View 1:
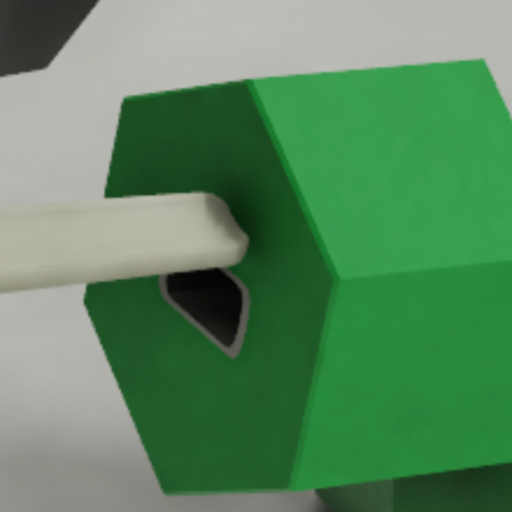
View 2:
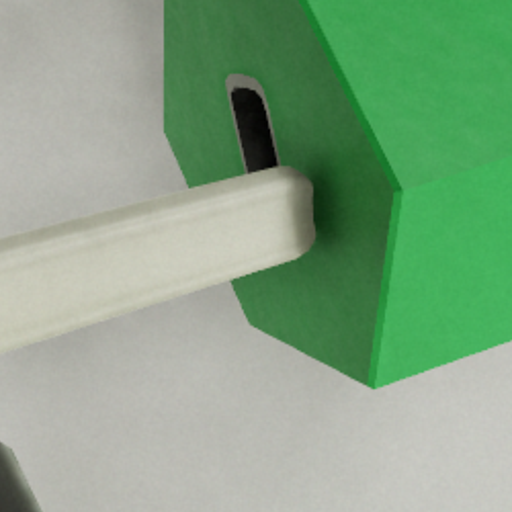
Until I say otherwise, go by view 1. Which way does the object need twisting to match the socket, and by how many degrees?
Counterclockwise, 16°

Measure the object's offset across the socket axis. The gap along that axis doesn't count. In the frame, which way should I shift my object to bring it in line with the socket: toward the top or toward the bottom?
bottom

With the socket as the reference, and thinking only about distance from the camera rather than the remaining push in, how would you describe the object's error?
Closer to the camera than the target
